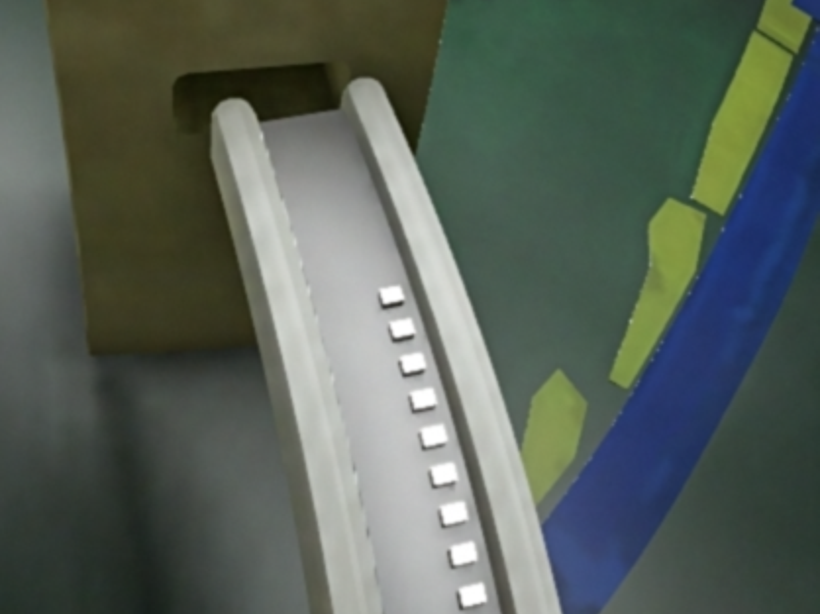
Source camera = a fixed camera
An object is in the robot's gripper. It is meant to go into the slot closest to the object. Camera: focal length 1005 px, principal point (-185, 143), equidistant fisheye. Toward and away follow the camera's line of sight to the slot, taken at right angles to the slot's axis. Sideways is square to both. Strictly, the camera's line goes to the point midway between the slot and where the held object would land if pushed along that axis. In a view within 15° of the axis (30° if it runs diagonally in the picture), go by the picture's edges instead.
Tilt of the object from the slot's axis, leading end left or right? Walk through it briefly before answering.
Leading end at (292, 110)
30 mm back along its center line: (393, 431)
If it were straight, that would be at (354, 434)
The difference has a component of 39.8 px right
At about 14.32 px/mm, that's 39.8 / 14.32 = 2.8 mm
Its tail end leans asin(2.8 / 30) = 5° that way, so its leading end points left
Answer: Left
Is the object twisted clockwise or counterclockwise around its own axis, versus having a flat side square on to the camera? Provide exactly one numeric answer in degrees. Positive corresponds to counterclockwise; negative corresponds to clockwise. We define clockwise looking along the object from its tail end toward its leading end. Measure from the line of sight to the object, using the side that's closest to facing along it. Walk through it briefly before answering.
Across its leading end, its midline runs from (207, 124) to (374, 97)
Square to the camera, that would run from (211, 142) to (374, 78)
So it's rolled about 18° clockwise
Answer: -18
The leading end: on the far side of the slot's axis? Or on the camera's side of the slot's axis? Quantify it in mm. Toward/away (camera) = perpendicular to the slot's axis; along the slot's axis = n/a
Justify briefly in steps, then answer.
Leading end at (292, 110), slot at (261, 99)
Gap along the axis ≈ 3.0 mm
Pushed straight in, it lands at (286, 85)
Its miss has a component of 7.2 px towards the camera
Scale that way ≈ 7.96 px/mm
Offset = 7.2 / 7.96 = 0.9 mm
Answer: 0.9 mm to the camera's side
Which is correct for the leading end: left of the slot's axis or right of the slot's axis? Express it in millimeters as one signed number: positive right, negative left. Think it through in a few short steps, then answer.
Leading end at (292, 110), slot at (261, 99)
Gap along the axis ≈ 3.0 mm
Pushed straight in, it lands at (286, 85)
Its miss has a component of 27.6 px right
Scale that way ≈ 11.12 px/mm
Offset = 27.6 / 11.12 = 2.5 mm
Answer: 2.5
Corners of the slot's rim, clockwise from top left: (171, 74), (352, 60), (343, 122), (173, 135)
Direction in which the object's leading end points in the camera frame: [0.04, -0.74, 0.67]
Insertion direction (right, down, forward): [0.15, -0.74, 0.66]
